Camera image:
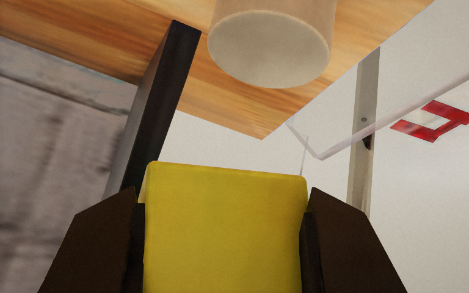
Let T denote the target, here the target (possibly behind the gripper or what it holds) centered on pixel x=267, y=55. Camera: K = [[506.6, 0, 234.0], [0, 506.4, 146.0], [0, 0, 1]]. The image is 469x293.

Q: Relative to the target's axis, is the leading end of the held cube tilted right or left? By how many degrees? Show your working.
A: Leading end at (211, 199)
10 mm back along its center line: (212, 247)
If it were straight, that would be at (201, 248)
The difference has a component of 10.4 px right
At about 5.25 px/mm, that's 10.4 / 5.25 = 2.0 mm
Its tail end leans asin(2.0 / 10) = 12° that way, so its leading end points left
Answer: left, 12°

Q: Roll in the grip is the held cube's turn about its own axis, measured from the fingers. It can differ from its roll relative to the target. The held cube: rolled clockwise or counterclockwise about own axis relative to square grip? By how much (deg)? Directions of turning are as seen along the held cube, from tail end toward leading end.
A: clockwise, 13°

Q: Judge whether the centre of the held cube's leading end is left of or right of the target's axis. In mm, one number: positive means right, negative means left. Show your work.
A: Leading end at (211, 199), target at (267, 55)
Gap along the axis ≈ 37.0 mm
Pushed straight on, it lands at (242, 51)
Its miss has a component of 24.6 px left
Scale that way ≈ 4.32 px/mm
Offset = 24.6 / 4.32 = 5.7 mm
Answer: -5.7

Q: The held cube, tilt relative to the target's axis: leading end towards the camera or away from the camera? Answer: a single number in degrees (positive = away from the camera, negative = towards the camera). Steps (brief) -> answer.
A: Leading end at (211, 199)
10 mm back along its center line: (212, 247)
If it were straight, that would be at (201, 248)
The difference has a component of 1.2 px towards the camera
At about 1.31 px/mm, that's 1.2 / 1.31 = 0.9 mm
Its tail end leans asin(0.9 / 10) = 5° that way, so its leading end points away from the camera
Answer: 5

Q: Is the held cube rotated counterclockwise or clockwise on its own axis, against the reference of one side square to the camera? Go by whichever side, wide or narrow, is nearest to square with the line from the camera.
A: clockwise

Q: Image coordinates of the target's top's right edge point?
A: (328, 67)

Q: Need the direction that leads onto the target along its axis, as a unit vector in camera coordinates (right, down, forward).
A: [0.17, -0.88, 0.44]

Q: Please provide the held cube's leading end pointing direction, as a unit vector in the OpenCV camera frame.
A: [-0.03, -0.86, 0.51]

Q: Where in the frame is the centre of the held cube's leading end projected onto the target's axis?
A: (240, 204)
